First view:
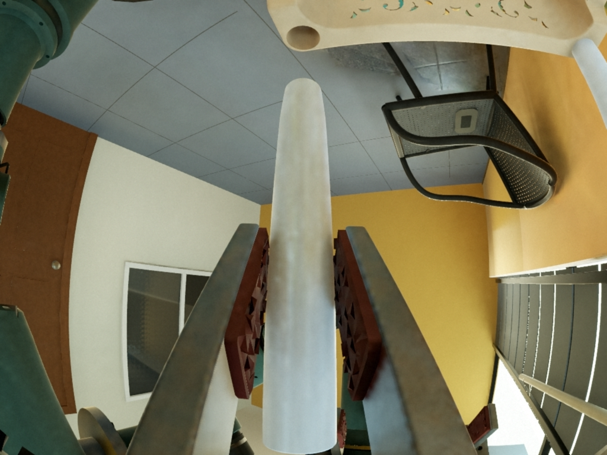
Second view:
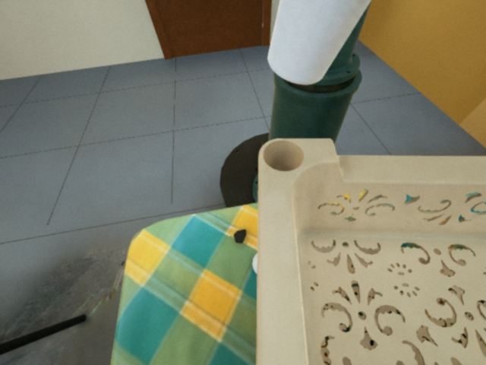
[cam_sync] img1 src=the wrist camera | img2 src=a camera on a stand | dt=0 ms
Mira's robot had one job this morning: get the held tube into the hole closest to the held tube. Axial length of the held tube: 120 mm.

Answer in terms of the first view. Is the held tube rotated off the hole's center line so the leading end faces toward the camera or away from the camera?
away
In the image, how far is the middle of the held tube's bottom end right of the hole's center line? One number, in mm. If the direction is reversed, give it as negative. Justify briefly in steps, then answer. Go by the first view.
Leading end at (303, 92), hole at (303, 38)
Gap along the axis ≈ 35.6 mm
Pushed straight in, it lands at (306, 38)
Its miss has a component of 3.4 px right
Scale that way ≈ 2.08 px/mm
Offset = 3.4 / 2.08 = 1.6 mm
Answer: 1.6
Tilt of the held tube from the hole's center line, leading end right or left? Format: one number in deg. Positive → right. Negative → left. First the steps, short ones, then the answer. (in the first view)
Leading end at (303, 92)
50 mm back along its center line: (301, 192)
If it were straight, that would be at (296, 207)
The difference has a component of 3.9 px right
At about 3.08 px/mm, that's 3.9 / 3.08 = 1.3 mm
Its back end leans asin(1.3 / 50) = 1° that way, so its leading end points left
Answer: -1
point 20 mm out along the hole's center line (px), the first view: (300, 65)
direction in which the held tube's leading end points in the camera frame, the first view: [0.01, -0.90, 0.43]
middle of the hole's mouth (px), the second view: (283, 155)
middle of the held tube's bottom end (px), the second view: (295, 65)
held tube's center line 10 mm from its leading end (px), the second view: (313, 21)
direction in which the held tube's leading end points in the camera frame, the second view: [-0.17, 0.46, 0.87]
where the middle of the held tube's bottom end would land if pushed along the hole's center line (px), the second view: (281, 157)
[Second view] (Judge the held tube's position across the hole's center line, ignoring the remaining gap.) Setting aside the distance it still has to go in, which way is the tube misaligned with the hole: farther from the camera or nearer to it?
Nearer
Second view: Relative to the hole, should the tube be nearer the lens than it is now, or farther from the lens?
Farther
